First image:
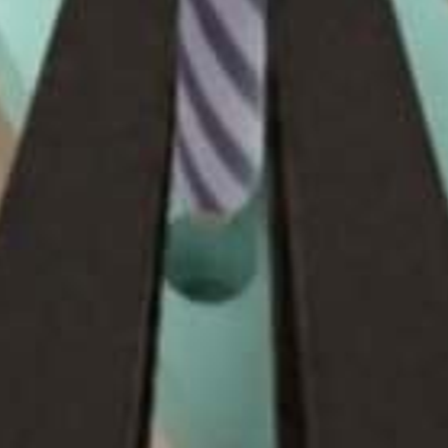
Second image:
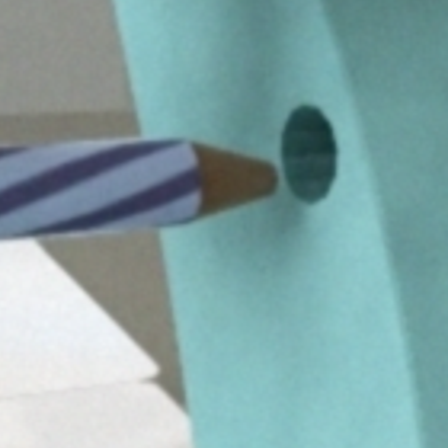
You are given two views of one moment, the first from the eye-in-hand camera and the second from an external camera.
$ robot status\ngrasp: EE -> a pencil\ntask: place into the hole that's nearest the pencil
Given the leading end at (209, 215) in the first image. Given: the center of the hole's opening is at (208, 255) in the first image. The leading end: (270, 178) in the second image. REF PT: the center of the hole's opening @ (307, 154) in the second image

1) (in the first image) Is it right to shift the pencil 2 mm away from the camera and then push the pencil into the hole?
No. That move goes the wrong way. Shift the pencil 2 mm towards the camera. Then slide it straight in.
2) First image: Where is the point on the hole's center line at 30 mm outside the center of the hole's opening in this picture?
(215, 86)
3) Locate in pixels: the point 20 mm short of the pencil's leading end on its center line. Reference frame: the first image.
(214, 105)
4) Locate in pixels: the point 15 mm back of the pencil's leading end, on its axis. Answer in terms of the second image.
(116, 189)
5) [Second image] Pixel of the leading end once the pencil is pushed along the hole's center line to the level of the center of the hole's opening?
(306, 174)
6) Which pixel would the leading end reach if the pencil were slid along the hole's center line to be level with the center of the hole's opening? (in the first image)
(209, 235)
